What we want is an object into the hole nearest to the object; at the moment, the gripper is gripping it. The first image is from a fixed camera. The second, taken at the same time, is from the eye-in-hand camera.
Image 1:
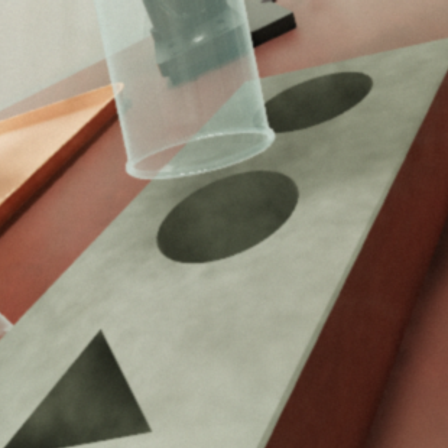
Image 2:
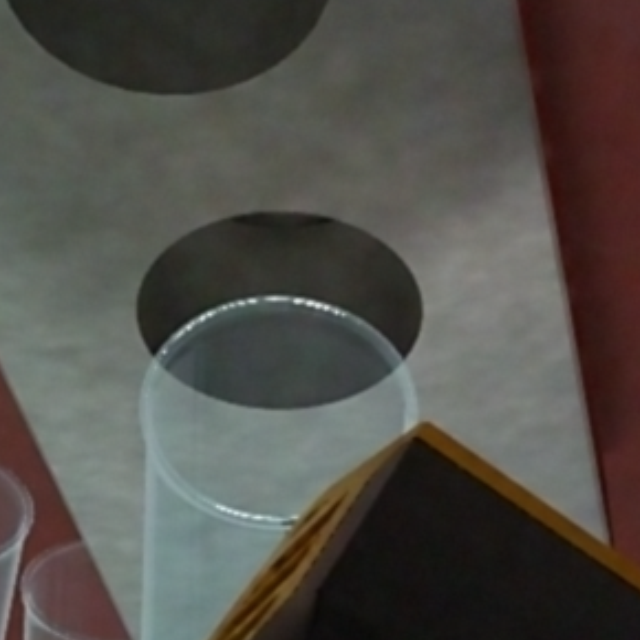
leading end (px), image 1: [199, 154]
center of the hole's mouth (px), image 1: [224, 213]
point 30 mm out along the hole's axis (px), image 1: [171, 89]
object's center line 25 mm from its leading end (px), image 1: [172, 22]
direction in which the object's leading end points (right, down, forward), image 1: [0.22, 0.86, 0.45]
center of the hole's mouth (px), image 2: [279, 315]
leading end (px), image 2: [278, 412]
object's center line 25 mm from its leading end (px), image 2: [273, 548]
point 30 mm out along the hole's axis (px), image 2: [277, 512]
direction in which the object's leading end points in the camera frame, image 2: [0.03, -0.55, 0.84]
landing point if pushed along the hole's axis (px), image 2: [279, 314]
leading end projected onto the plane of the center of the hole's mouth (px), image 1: [224, 212]
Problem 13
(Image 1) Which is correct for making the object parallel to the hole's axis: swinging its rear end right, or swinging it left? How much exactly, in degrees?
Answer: left, 11°
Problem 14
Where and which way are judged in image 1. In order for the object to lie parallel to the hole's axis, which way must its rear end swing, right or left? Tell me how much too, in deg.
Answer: left, 11°
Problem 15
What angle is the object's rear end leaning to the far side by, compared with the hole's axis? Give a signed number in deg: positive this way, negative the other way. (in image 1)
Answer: 9
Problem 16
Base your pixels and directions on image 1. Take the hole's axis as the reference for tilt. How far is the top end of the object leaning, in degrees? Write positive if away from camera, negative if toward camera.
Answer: +9°
